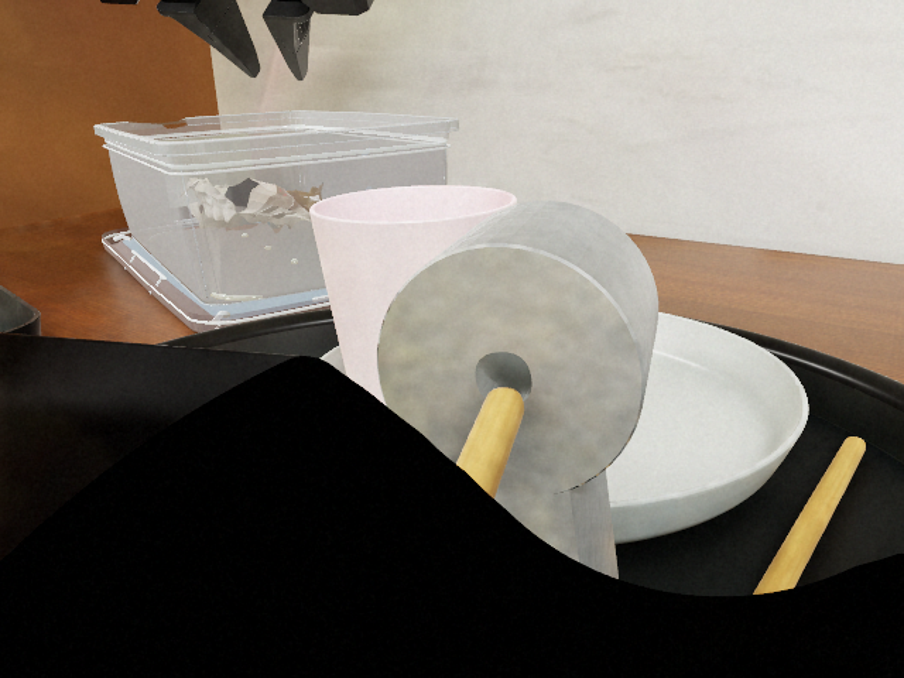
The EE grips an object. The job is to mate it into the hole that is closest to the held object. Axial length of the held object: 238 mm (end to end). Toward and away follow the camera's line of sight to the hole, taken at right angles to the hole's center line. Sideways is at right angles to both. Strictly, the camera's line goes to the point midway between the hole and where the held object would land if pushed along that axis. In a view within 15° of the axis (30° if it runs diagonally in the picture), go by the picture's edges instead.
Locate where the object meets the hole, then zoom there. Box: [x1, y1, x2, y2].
[420, 340, 600, 520]
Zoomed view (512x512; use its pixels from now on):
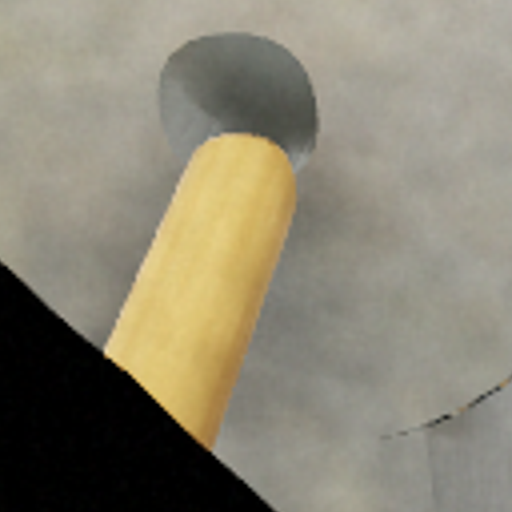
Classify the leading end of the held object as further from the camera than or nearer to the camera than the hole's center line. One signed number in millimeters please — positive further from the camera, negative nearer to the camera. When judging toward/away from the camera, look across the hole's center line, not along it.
3.1
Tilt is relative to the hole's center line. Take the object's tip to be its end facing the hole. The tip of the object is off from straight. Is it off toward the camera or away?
toward
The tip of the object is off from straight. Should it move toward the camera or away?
away
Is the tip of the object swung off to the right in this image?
No.
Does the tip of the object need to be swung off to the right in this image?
Yes.
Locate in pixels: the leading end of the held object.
(247, 172)
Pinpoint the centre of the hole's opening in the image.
(237, 110)
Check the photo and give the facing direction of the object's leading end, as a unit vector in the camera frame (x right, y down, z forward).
[0.28, -0.50, 0.82]
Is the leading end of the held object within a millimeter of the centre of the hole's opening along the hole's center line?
yes
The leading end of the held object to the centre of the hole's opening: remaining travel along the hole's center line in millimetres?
0.5 mm
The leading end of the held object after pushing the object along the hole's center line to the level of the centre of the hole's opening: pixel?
(249, 168)
